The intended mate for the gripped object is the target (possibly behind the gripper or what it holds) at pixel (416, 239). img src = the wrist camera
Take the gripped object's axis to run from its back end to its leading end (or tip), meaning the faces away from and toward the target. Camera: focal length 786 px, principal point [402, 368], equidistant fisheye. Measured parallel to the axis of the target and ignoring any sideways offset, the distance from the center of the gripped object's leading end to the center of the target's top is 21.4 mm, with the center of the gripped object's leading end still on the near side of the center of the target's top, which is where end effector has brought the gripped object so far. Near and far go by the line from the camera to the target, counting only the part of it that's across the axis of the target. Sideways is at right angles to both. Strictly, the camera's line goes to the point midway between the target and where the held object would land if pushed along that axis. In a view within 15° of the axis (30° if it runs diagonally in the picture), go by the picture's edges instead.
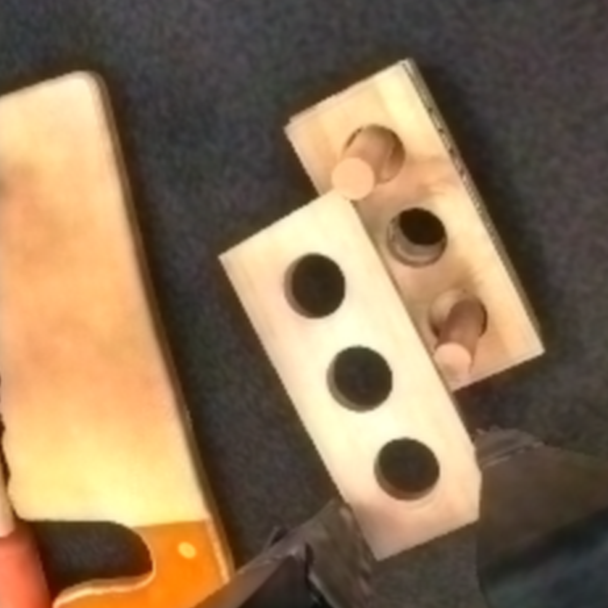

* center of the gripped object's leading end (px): [365, 376]
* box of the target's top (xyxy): [280, 61, 546, 401]
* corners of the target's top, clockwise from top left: [280, 126], [402, 61], [546, 353], [428, 401]
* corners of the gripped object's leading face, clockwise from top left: [227, 253], [348, 185], [506, 500], [382, 551]
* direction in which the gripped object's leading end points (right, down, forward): [0.18, -0.19, 0.97]
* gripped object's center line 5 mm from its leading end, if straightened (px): [360, 386]
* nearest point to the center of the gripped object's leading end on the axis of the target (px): [402, 266]
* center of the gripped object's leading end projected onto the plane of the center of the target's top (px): [383, 338]
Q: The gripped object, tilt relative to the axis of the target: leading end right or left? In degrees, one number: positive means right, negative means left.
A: 6.9
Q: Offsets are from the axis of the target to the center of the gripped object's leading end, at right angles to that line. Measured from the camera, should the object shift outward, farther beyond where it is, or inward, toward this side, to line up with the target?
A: Inward
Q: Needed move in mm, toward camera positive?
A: 23.6 mm
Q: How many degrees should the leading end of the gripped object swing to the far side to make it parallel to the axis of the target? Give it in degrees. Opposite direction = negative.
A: -9.7
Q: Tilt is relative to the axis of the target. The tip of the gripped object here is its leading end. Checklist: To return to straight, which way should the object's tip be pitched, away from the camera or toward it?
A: The tip should be pitched 9.7° toward the camera.
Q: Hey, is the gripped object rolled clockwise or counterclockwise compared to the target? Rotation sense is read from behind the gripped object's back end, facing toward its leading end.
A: counterclockwise
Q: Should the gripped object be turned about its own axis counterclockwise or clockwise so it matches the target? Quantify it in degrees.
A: 1.7° clockwise
